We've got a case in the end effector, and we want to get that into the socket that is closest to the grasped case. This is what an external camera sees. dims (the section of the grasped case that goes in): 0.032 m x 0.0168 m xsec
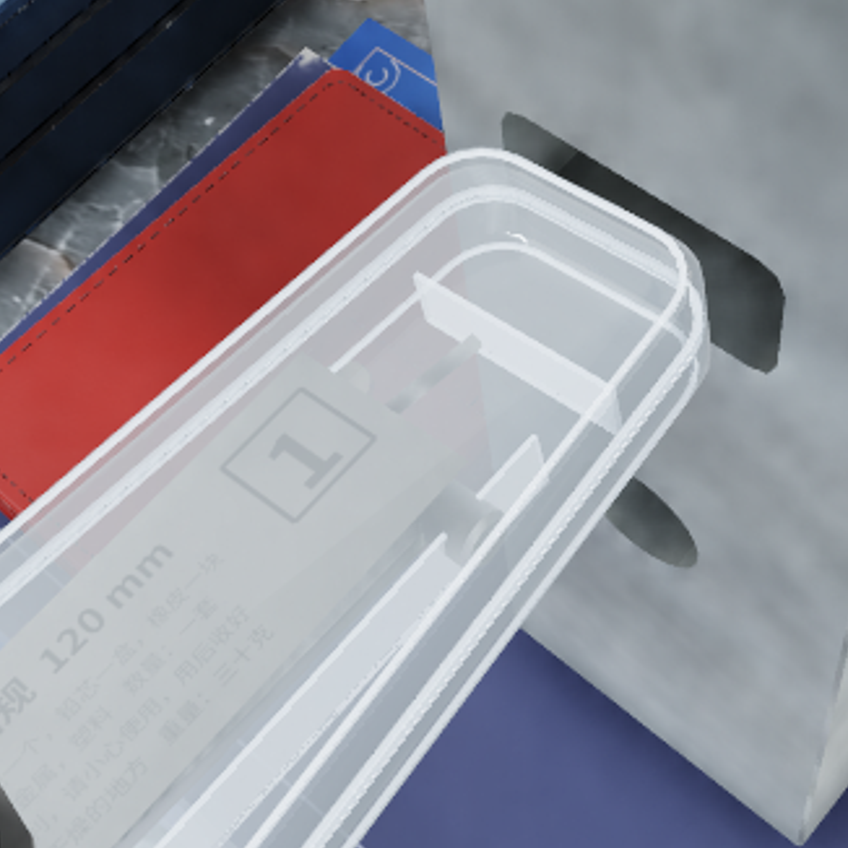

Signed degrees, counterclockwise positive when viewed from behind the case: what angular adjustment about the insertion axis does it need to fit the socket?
-6.6
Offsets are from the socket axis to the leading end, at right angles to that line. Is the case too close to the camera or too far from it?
Too close
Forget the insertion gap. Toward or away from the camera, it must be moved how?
Away from the camera
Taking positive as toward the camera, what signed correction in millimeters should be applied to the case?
-1 mm
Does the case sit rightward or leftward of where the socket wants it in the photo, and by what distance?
Leftward, 3 mm
